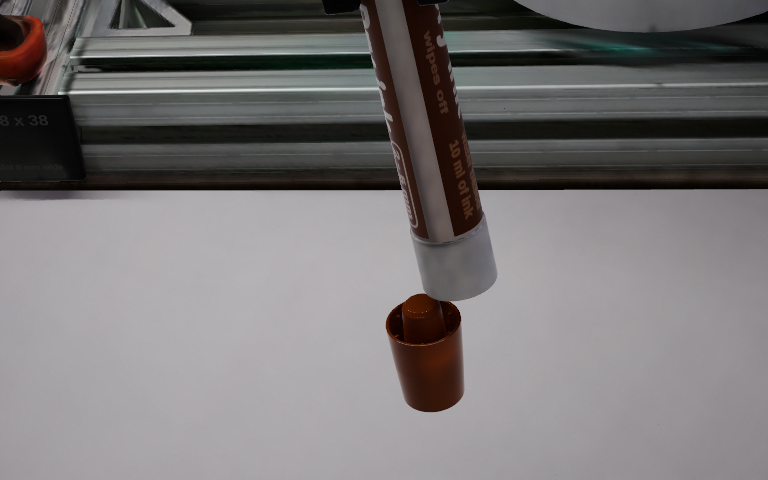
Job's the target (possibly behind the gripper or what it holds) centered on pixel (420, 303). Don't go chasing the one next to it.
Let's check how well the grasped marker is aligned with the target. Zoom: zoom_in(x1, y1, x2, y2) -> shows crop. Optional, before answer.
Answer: zoom_in(370, 150, 590, 370)
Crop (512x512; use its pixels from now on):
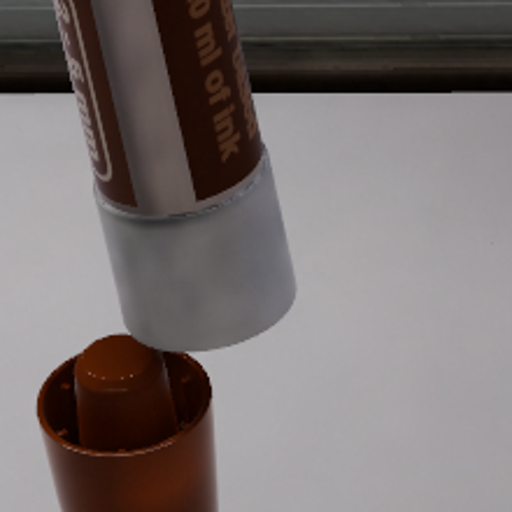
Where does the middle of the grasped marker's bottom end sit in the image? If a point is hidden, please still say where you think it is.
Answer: (210, 305)
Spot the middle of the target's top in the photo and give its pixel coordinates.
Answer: (117, 356)
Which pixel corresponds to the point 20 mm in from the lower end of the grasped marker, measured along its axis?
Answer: (173, 137)
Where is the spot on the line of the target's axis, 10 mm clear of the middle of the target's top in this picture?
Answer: (107, 280)
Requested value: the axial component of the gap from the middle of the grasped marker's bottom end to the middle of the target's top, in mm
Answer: 3 mm
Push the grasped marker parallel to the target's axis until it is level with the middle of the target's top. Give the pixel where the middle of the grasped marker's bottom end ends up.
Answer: (213, 330)
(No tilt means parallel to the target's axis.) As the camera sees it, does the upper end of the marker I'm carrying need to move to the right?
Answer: Yes
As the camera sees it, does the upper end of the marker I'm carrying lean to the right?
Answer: No
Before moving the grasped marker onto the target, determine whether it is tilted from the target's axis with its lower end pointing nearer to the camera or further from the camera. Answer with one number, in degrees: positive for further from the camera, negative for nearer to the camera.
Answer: -8
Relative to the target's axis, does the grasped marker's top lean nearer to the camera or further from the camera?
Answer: Further
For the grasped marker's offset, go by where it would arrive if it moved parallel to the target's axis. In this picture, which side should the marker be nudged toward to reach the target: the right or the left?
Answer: It should be nudged toward the left.
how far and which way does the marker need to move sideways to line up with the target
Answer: 10 mm left
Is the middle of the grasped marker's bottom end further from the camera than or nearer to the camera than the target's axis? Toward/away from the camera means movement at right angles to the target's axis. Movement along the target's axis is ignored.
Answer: Further
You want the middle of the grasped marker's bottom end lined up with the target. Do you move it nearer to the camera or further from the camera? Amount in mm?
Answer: Nearer, 2 mm
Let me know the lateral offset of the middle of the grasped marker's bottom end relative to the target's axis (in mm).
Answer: 10 mm
